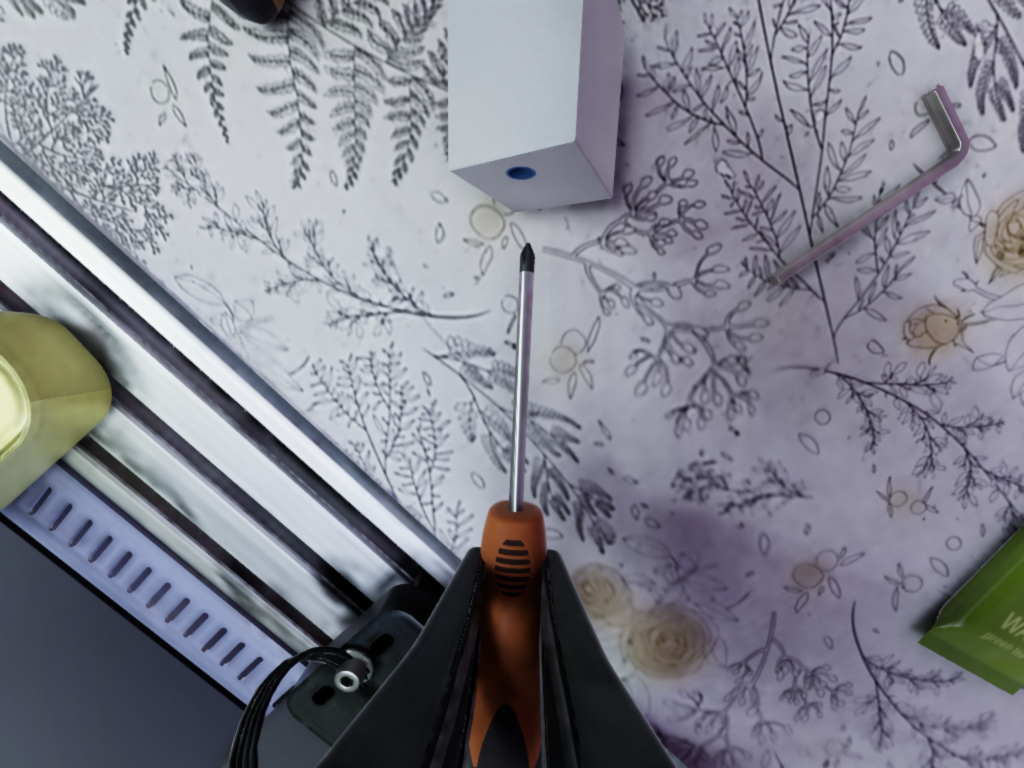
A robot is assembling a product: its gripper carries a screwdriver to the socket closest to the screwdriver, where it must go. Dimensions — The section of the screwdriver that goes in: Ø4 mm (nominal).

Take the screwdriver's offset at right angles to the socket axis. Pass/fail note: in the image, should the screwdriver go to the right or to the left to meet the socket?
To the left
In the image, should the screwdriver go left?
Yes
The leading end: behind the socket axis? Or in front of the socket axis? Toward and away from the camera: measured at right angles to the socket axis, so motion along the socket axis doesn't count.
in front
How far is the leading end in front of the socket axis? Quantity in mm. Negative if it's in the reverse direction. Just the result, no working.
+4.2
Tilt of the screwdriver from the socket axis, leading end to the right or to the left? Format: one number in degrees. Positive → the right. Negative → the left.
+1
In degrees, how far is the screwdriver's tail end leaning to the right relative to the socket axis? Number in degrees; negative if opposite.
-1
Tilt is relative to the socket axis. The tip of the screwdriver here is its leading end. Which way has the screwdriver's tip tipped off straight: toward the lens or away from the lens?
Away from the lens, by 7°.
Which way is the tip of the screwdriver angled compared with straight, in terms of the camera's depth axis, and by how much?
Away from the camera, 7°
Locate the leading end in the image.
[528, 243]
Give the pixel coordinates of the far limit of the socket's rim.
[520, 178]
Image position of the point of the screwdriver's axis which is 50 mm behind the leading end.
[519, 431]
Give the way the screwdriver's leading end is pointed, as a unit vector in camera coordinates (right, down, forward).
[0.05, -1.00, -0.06]
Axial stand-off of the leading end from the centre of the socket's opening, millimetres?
18.5 mm
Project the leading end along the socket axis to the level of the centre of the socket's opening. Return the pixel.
[530, 166]
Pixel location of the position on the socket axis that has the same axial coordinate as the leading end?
[518, 246]
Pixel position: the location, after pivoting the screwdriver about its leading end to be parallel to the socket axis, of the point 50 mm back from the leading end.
[521, 425]
